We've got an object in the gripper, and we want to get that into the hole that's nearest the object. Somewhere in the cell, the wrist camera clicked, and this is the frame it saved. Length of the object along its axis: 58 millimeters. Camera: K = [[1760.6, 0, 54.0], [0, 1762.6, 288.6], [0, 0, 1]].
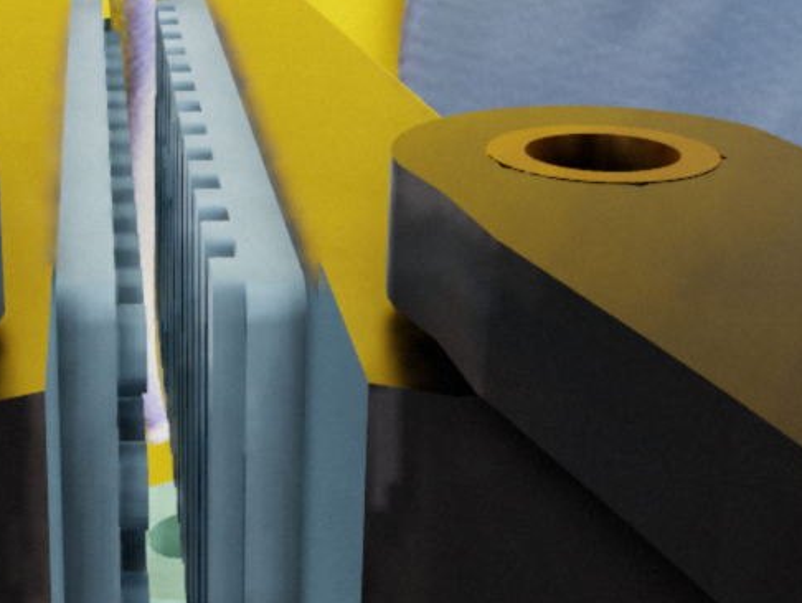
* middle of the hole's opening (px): [203, 532]
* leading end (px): [155, 432]
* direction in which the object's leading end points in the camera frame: [0.08, 0.70, 0.71]
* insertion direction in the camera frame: [0.16, 0.93, 0.32]
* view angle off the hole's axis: 62.5°
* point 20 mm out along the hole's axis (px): [167, 299]
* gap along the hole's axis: 0.0093 m
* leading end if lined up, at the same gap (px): [187, 427]
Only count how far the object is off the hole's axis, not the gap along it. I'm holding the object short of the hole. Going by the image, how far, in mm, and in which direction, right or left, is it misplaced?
2.5 mm, left
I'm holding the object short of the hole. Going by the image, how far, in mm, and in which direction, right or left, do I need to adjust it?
2.5 mm, right
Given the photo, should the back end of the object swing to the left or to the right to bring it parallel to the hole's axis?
left
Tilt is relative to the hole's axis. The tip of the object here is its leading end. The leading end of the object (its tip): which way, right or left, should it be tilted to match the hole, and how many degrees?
Right, 3.9°
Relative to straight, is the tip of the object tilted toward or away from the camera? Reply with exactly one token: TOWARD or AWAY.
AWAY
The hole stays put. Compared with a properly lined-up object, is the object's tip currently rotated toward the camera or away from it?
The tip is rotated 25.8° away from the camera.
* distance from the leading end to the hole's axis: 0.0025 m
